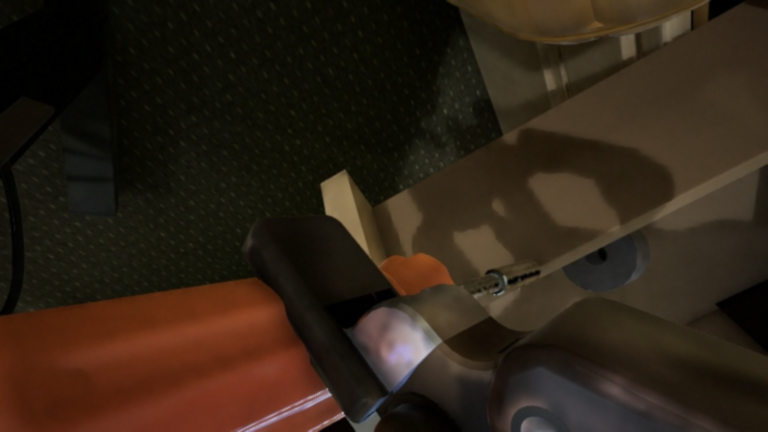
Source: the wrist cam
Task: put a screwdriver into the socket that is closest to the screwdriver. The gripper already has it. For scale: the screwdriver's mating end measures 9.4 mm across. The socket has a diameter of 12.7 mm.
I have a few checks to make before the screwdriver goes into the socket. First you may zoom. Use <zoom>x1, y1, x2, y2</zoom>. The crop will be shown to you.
<zoom>490, 200, 630, 340</zoom>
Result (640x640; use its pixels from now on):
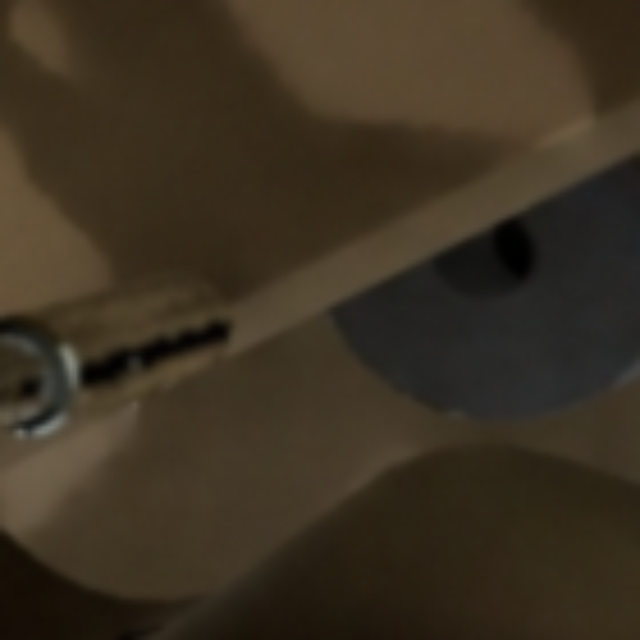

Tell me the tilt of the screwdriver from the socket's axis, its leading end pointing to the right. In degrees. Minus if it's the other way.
-1

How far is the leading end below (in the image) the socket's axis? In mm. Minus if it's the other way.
-0.5

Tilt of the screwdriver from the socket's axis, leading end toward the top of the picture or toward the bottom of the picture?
up
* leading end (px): [223, 307]
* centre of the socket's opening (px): [481, 252]
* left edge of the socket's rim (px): [431, 250]
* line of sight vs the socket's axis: 15°
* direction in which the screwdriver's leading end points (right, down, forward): [0.63, -0.02, 0.77]
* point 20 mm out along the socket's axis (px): [438, 262]

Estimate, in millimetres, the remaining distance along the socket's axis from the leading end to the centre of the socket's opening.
Unclear when looking along the axis: roughly 79 to 109 mm. A side view would help.
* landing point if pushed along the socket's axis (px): [493, 249]
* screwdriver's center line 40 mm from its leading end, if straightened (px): [37, 347]
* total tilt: 2°
